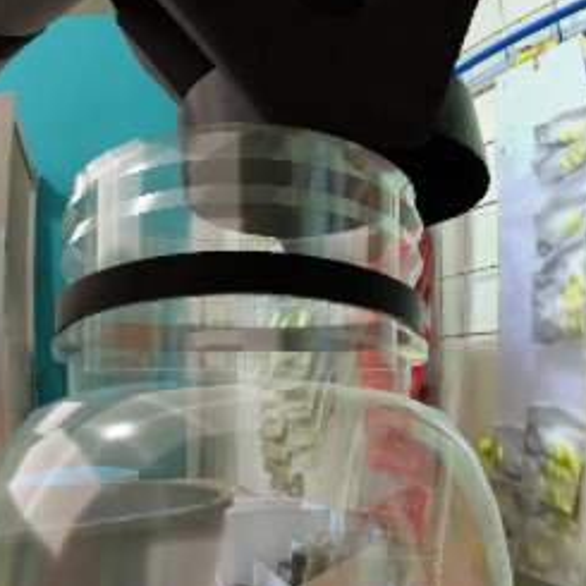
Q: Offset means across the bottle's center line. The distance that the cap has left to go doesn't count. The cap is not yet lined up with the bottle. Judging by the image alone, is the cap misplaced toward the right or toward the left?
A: Toward the right
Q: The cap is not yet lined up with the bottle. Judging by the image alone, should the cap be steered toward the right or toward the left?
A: Toward the left
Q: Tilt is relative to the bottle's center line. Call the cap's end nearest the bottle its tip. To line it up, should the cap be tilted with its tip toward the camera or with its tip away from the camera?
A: Tilt it 4° with its tip away from the camera.
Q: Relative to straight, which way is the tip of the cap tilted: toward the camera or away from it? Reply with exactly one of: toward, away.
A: toward
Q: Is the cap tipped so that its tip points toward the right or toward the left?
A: Its tip points toward the right.
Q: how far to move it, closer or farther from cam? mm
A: closer, 11 mm
